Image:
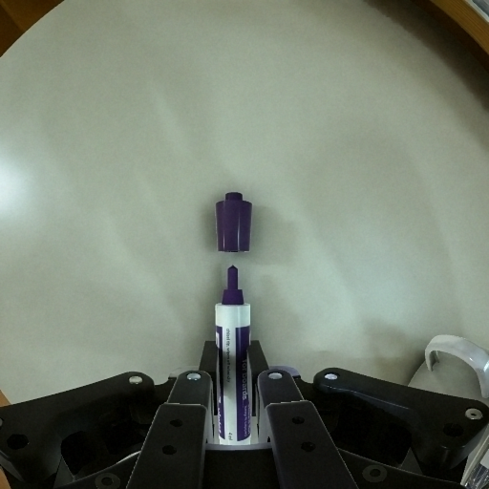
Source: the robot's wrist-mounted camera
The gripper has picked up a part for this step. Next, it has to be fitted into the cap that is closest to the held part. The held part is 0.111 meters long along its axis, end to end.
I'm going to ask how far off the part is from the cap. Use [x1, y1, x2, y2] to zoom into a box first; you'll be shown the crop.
[170, 240, 280, 350]
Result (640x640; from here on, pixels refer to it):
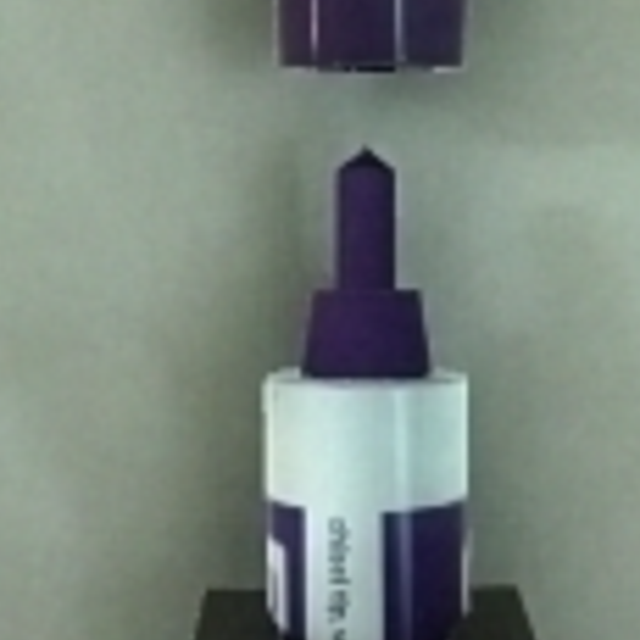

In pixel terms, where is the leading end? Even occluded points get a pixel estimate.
[365, 146]

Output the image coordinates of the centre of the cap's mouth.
[371, 70]

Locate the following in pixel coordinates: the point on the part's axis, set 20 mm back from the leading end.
[366, 386]

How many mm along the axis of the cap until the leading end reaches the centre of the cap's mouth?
6.4 mm

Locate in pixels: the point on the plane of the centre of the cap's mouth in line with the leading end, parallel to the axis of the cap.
[365, 69]

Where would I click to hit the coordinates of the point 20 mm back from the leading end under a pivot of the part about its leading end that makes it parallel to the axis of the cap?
[367, 383]

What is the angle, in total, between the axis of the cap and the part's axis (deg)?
4
